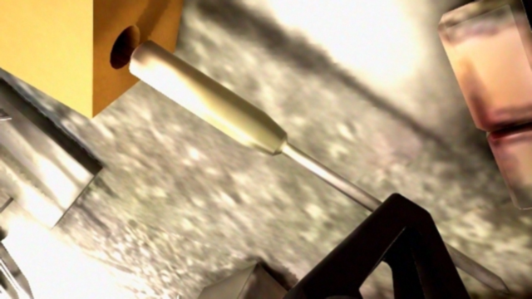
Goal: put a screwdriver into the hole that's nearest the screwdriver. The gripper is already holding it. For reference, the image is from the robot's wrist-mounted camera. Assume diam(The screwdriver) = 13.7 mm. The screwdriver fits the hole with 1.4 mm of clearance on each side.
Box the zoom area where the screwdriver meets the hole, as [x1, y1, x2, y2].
[70, 10, 250, 190]
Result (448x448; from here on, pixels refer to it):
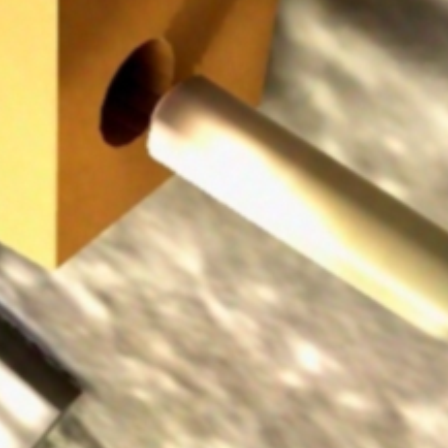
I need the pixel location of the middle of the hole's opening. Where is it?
(138, 93)
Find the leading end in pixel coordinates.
(168, 110)
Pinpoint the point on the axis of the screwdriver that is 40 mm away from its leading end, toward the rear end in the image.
(399, 257)
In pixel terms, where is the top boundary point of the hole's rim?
(166, 40)
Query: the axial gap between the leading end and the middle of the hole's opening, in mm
3 mm
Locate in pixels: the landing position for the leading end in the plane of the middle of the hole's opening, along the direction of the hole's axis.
(150, 100)
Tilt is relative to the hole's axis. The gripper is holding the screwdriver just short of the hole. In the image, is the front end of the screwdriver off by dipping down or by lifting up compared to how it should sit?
up
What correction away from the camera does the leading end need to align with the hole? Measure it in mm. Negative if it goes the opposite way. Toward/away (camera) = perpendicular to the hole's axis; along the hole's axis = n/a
-4
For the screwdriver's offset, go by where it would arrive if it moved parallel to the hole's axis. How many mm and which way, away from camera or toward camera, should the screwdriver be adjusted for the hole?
4 mm toward the camera.
